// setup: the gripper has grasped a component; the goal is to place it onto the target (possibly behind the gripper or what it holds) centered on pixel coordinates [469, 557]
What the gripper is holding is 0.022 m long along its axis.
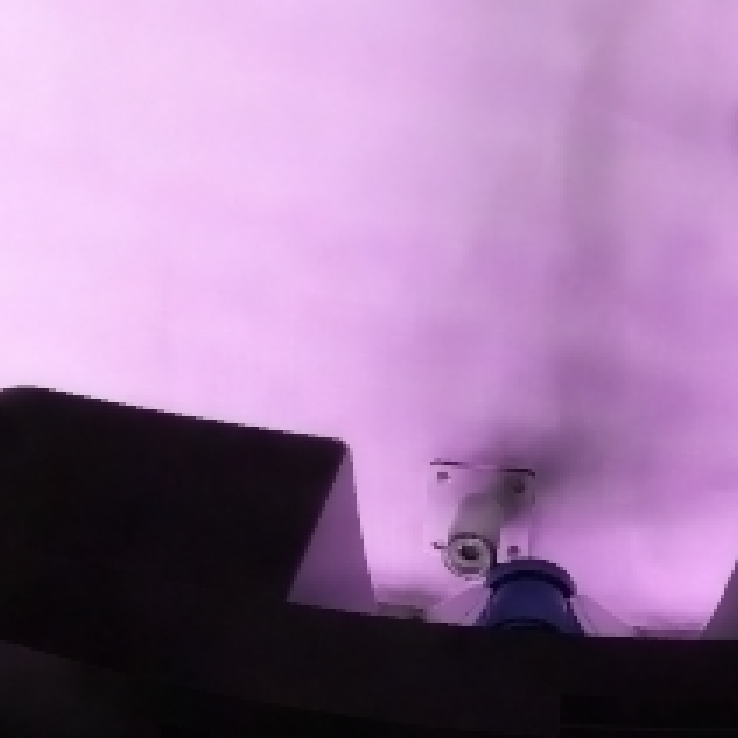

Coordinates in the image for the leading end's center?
(530, 592)
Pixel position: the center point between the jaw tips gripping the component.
(524, 612)
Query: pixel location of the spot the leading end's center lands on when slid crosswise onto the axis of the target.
(466, 566)
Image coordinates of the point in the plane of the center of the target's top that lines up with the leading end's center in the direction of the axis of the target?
(531, 582)
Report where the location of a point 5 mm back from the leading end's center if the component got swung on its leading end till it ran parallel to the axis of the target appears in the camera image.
(528, 608)
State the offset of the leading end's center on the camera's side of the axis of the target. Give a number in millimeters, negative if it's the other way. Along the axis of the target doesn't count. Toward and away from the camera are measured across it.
-3
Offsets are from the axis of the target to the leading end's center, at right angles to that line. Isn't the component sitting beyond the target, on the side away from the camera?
Yes
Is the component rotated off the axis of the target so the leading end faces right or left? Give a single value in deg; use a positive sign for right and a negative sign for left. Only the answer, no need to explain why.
-1
